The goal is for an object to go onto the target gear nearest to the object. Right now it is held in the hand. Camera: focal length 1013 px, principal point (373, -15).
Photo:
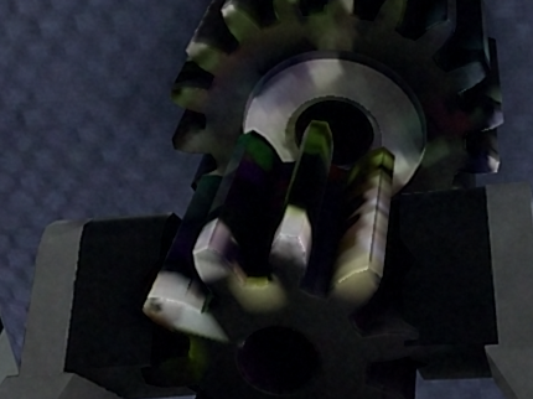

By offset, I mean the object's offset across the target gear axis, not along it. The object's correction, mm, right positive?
1 mm
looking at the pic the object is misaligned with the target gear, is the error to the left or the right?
to the left
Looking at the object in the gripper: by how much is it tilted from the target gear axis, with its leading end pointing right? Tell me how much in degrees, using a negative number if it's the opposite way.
1
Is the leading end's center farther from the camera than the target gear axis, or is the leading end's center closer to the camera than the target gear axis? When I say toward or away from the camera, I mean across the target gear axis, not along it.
Closer
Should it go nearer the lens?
No
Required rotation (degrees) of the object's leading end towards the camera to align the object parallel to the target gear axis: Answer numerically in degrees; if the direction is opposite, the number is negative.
3
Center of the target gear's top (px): (333, 138)
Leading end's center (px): (310, 225)
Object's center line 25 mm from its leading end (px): (278, 360)
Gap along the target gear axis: 24 mm
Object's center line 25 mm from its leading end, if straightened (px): (280, 372)
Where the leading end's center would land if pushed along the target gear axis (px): (330, 127)
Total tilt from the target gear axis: 4°
